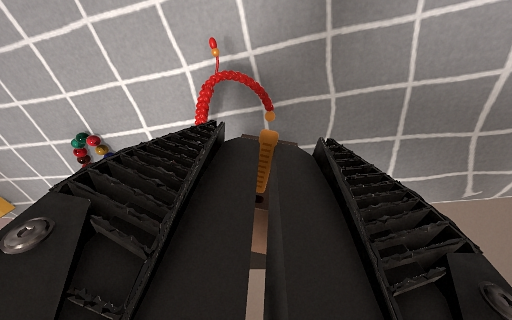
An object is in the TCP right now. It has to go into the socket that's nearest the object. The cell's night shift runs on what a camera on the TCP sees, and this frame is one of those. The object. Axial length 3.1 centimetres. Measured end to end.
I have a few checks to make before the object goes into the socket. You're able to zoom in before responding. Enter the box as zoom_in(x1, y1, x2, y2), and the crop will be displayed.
zoom_in(200, 140, 300, 240)
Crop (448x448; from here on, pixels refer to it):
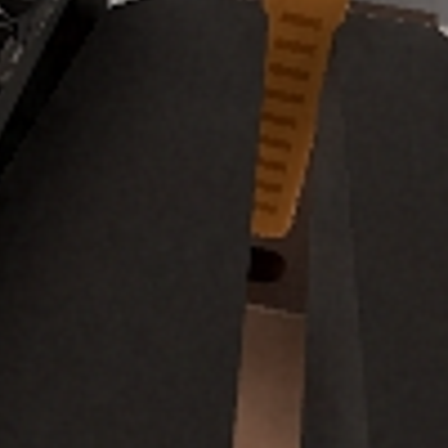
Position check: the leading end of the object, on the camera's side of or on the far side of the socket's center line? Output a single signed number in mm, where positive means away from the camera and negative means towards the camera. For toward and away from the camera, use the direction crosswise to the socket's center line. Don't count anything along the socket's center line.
-2
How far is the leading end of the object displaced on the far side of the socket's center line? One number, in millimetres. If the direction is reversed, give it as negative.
-2
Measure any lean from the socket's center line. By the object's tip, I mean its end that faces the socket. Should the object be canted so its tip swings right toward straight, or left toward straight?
Right
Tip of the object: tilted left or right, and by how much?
Left by 4°
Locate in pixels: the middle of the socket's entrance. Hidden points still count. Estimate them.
(247, 262)
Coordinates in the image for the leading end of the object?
(254, 228)
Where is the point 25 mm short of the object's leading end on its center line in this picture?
(302, 15)
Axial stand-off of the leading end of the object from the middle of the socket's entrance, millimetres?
7 mm
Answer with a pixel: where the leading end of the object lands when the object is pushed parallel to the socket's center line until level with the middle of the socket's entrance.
(246, 277)
